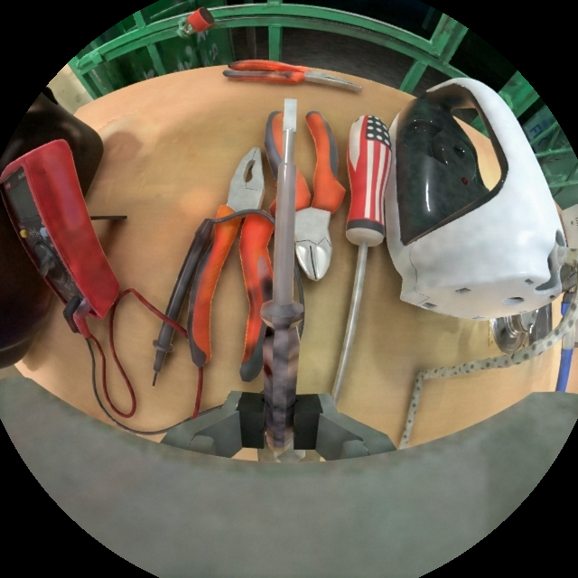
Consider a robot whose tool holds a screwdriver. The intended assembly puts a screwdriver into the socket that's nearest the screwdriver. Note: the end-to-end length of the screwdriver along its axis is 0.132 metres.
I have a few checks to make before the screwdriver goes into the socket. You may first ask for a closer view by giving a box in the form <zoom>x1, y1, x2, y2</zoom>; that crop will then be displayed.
<zoom>210, 390, 340, 520</zoom>
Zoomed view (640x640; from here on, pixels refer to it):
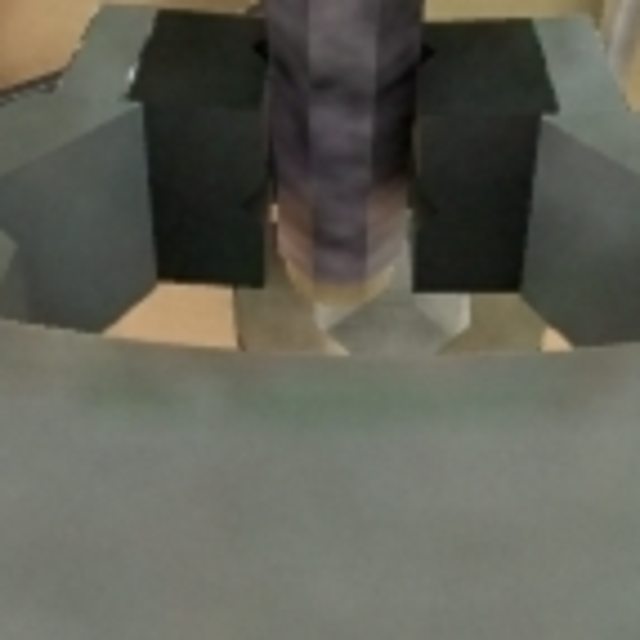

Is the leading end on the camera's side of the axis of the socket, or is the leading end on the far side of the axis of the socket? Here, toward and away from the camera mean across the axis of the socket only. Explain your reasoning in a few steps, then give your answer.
Leading end at (340, 269), socket at (391, 298)
Gap along the axis ≈ 10.7 mm
Pushed straight in, it lands at (340, 318)
Its miss has a component of 21.5 px towards the camera
Scale that way ≈ 7.58 px/mm
Offset = 21.5 / 7.58 = 2.8 mm
Final answer: Camera's side

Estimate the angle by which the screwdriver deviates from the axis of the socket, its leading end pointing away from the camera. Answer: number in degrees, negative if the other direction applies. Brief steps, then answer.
Leading end at (340, 269)
30 mm back along its center line: (344, 86)
If it were straight, that would be at (340, 78)
The difference has a component of 7.0 px towards the camera
At about 9.04 px/mm, that's 7.0 / 9.04 = 0.8 mm
Its tail end leans asin(0.8 / 30) = 2° that way, so its leading end points away from the camera
Final answer: +2
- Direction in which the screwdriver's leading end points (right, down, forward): [-0.04, 0.95, 0.32]
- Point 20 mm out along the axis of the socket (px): (398, 197)
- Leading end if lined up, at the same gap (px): (394, 248)
